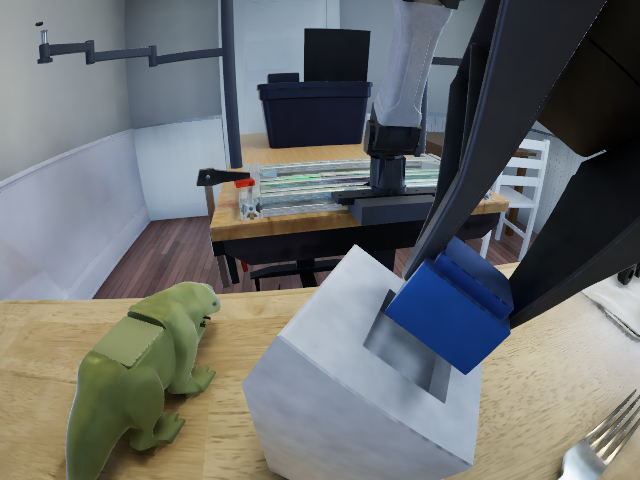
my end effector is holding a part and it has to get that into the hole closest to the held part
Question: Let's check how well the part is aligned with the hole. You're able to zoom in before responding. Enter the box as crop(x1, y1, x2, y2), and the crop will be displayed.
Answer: crop(300, 230, 510, 440)
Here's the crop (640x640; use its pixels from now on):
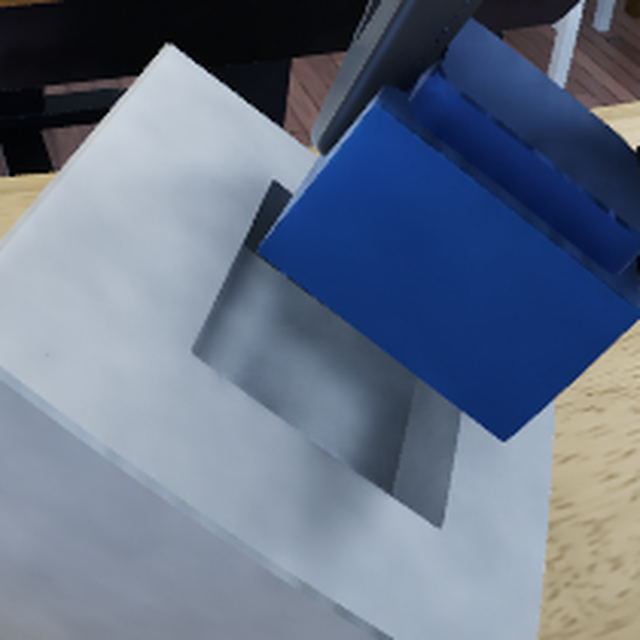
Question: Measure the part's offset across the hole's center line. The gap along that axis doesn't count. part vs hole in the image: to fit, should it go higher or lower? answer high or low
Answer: low
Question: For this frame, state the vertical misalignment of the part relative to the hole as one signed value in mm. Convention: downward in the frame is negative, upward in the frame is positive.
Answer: +1.4 mm
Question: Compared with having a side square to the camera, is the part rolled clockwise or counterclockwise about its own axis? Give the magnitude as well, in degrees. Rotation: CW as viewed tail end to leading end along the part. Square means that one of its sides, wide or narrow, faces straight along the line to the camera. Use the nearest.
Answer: Counterclockwise, 12 deg
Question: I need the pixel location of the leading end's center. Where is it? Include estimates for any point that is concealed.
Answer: (409, 277)
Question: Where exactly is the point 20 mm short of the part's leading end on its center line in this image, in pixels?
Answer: (527, 143)
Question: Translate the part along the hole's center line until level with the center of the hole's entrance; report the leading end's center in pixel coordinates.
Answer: (366, 315)
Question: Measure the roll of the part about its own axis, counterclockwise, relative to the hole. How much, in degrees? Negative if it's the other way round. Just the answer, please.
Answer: -7
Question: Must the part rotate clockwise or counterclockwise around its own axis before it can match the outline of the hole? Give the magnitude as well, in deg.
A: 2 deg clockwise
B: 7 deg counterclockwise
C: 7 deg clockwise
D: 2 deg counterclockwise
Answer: B
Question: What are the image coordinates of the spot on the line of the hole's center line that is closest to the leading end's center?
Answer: (398, 303)
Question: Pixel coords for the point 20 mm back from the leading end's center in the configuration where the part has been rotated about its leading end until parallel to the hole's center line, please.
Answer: (535, 158)
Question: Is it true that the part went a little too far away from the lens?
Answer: Yes
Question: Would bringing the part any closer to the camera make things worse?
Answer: No
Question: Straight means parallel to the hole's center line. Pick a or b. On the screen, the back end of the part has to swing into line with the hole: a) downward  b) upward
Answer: a
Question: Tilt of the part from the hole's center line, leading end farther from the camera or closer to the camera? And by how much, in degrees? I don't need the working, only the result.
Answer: Closer, 4 deg
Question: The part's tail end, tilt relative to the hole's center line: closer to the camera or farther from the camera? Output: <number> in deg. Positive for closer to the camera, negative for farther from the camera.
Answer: -4
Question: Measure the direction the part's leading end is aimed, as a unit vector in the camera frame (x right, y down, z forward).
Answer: [-0.45, 0.77, 0.45]
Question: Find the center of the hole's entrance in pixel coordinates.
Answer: (353, 342)
